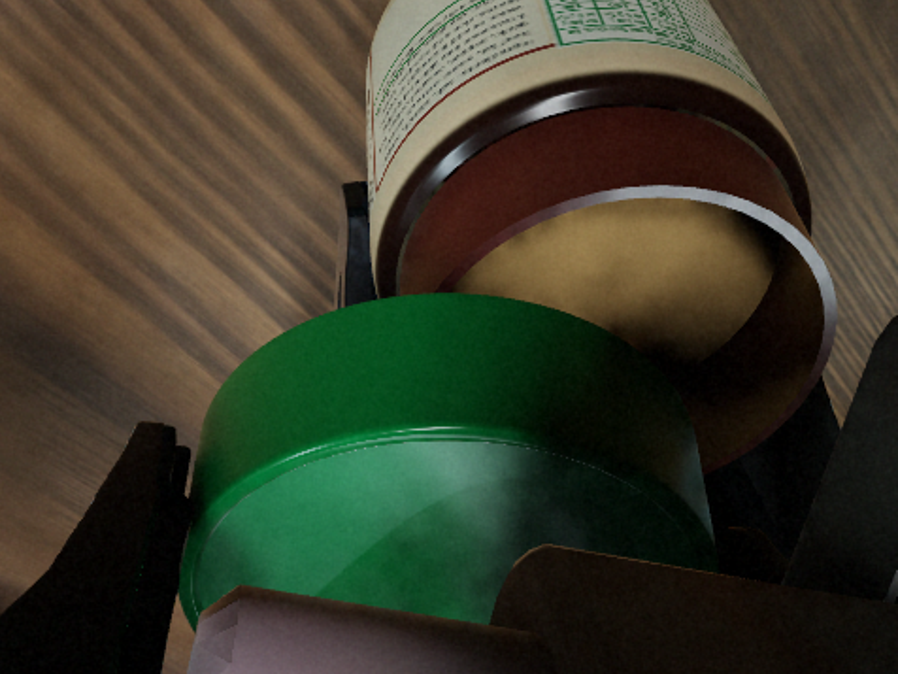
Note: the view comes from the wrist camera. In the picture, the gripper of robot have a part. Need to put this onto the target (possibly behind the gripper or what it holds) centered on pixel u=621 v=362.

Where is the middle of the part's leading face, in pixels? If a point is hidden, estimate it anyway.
(446, 476)
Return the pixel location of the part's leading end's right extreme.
(696, 447)
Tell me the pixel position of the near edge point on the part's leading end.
(393, 295)
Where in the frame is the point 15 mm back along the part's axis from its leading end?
(446, 569)
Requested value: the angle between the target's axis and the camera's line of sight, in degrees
46 degrees
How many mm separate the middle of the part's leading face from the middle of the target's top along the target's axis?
10 mm
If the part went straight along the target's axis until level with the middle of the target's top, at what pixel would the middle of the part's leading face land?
(440, 424)
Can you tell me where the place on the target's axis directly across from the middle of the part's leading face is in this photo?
(636, 413)
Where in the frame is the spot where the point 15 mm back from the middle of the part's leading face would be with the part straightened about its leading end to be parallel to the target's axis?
(456, 567)
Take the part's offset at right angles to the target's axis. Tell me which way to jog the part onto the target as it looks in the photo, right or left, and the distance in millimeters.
Right, 26 millimeters
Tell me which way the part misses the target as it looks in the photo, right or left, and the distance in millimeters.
Left, 26 millimeters
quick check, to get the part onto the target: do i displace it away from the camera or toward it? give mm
toward the camera, 5 mm
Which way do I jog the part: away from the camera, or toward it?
toward
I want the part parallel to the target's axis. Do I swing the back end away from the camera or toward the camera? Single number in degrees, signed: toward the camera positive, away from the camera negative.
0
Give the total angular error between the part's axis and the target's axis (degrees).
5 degrees
